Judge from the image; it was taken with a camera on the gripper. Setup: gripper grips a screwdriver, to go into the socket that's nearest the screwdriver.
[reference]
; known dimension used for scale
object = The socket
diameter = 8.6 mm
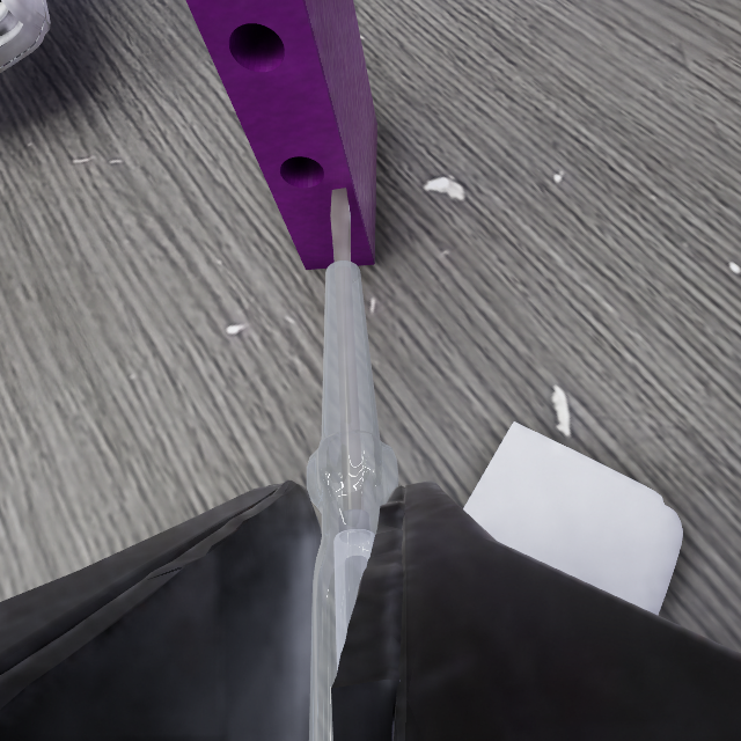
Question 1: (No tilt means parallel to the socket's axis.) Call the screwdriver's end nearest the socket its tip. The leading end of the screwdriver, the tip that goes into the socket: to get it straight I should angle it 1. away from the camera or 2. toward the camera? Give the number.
2
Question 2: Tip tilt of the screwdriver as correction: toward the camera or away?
As correction, the tip should be tilted 12° toward the camera.
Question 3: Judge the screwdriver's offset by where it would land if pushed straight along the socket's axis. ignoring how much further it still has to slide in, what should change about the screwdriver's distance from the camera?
make it closer
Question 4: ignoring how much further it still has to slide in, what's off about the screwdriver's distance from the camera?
it's too far
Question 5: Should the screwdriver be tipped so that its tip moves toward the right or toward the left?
Its tip should move toward the right.
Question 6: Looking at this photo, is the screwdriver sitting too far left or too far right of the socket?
It's sitting too far right.
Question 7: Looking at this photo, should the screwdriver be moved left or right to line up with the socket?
It should be moved left.
